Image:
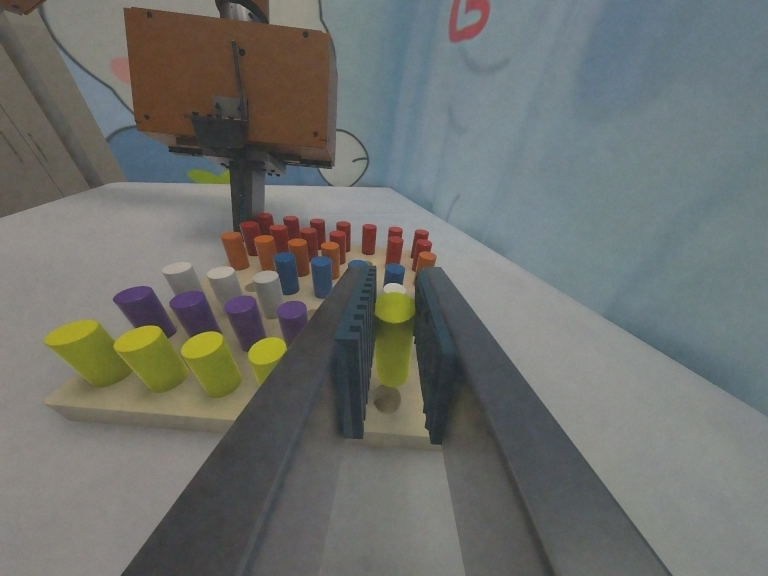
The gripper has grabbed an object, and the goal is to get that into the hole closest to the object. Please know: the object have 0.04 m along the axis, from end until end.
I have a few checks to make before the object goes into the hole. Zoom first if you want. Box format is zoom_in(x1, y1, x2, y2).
zoom_in(310, 240, 480, 410)
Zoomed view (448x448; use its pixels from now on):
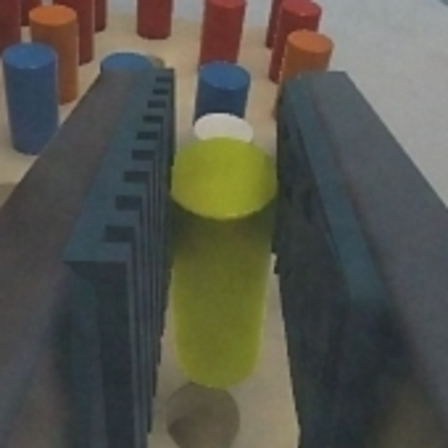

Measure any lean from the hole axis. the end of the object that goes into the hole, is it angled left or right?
right

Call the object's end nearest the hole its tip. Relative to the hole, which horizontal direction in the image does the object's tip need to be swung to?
Left

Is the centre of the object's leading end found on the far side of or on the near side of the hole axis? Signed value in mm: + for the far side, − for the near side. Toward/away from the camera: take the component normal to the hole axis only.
0.2

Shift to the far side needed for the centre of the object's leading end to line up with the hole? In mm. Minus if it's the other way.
-0.2

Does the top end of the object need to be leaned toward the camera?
No

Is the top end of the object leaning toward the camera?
Yes
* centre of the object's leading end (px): [217, 347]
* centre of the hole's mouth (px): [202, 416]
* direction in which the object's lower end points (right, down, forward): [0.01, 0.77, 0.64]
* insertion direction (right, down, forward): [-0.09, 0.81, 0.57]
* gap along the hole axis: 21.4 mm
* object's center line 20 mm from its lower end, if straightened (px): [233, 265]
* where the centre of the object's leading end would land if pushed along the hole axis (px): [204, 415]
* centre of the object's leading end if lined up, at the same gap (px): [215, 347]
